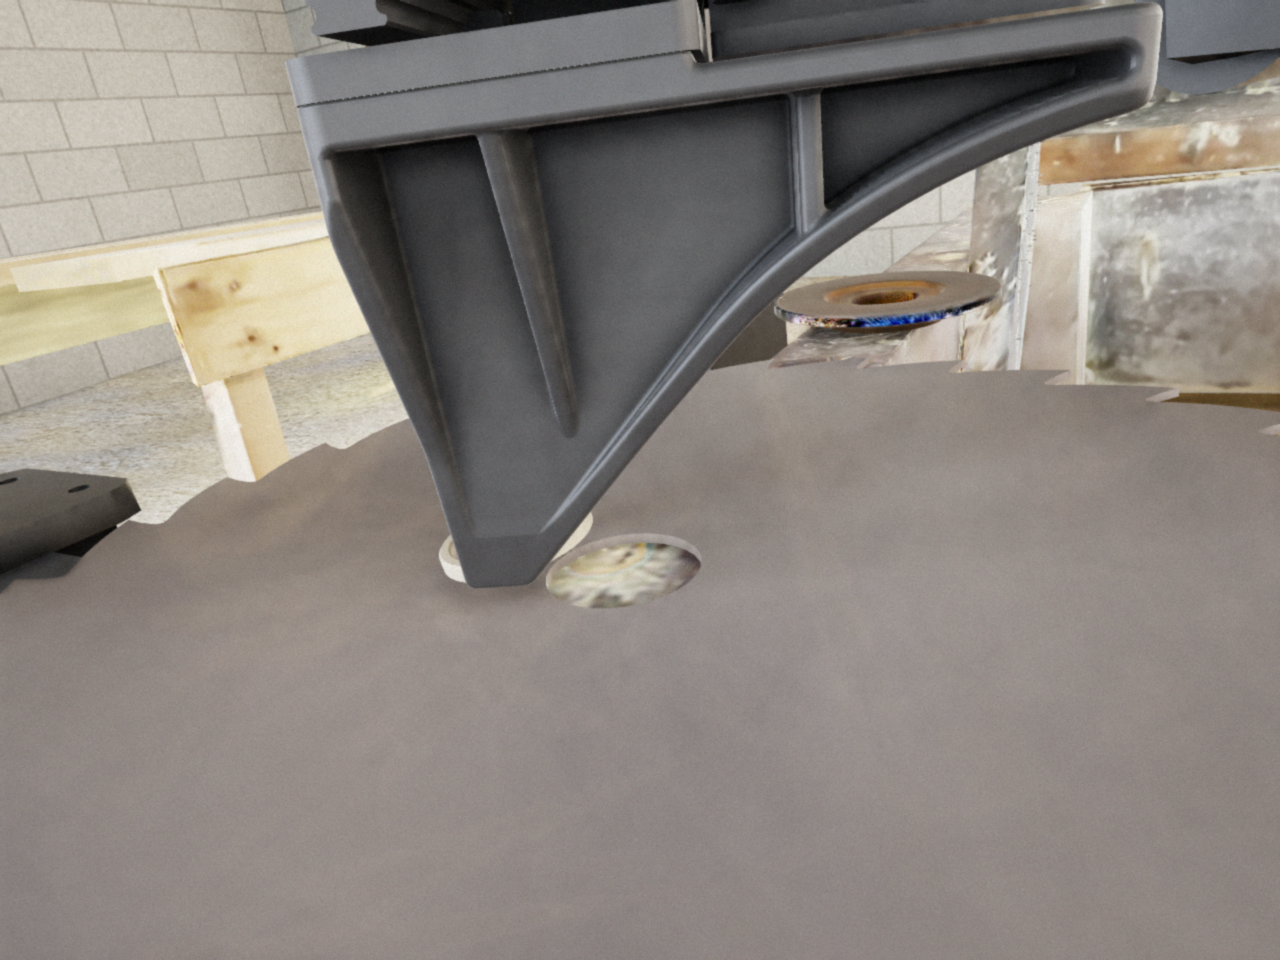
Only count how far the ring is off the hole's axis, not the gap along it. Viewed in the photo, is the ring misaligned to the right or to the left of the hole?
Left
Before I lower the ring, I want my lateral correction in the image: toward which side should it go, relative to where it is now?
The right.
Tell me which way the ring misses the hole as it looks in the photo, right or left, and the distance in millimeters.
Left, 19 millimeters
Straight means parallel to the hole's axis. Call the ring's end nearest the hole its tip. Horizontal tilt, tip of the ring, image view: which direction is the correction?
Left
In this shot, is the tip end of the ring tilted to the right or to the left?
It's tilted to the right.
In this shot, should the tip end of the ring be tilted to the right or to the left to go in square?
It should be tilted to the left.
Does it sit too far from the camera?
Yes.
